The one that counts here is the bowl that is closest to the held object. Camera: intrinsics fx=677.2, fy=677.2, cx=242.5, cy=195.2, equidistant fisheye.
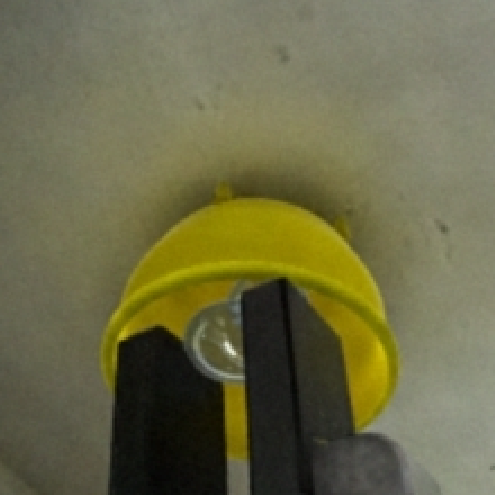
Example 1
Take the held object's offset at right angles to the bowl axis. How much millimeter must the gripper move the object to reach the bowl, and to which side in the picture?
1.9 mm to the right
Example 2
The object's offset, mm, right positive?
-1.9 mm
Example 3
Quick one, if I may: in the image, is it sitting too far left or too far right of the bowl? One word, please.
left
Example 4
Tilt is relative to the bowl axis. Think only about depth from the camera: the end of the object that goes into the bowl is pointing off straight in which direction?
Toward the camera
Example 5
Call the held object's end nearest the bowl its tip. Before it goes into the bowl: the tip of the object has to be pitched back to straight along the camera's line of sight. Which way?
Away from the lens
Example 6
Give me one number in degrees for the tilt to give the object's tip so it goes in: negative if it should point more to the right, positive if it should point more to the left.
-4°
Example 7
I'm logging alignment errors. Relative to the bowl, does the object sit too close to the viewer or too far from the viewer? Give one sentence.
It sits too close to the viewer.
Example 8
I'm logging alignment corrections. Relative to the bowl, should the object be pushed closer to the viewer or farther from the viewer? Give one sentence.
It should be pushed farther from the viewer.
